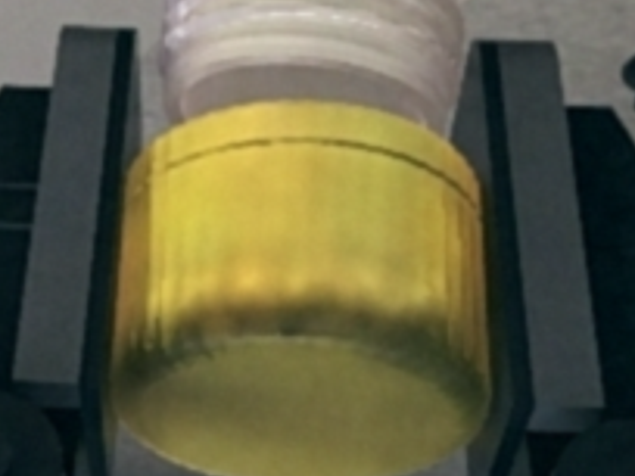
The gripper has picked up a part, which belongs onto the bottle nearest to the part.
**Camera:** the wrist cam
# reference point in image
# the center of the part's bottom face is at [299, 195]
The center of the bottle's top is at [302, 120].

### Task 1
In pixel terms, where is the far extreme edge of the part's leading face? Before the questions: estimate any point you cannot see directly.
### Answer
[291, 280]
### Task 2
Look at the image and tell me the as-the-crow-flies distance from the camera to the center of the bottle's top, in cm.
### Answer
14.7 cm
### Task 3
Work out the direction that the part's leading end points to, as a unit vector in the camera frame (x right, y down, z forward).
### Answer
[0.07, -0.83, 0.55]
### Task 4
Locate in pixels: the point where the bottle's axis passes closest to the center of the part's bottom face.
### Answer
[294, 187]
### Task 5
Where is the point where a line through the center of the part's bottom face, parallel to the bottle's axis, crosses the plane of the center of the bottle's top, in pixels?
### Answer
[306, 129]
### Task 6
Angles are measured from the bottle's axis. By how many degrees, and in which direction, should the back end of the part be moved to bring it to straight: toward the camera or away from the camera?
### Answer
9.1°, away from the camera
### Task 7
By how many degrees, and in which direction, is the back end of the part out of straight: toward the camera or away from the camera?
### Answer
9.1°, toward the camera
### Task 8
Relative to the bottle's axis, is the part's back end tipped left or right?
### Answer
right
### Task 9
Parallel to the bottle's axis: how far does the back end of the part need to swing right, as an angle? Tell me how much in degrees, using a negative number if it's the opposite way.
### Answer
-5.1
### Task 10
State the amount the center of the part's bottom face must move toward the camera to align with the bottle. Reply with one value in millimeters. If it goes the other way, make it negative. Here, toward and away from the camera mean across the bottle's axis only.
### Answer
+1.8
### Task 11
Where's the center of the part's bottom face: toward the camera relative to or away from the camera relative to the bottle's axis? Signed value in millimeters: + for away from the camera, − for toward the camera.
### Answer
+1.8
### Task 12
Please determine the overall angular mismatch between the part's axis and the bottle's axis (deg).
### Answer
10.4 deg
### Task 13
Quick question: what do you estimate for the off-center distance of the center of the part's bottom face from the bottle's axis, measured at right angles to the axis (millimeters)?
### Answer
1.9 mm
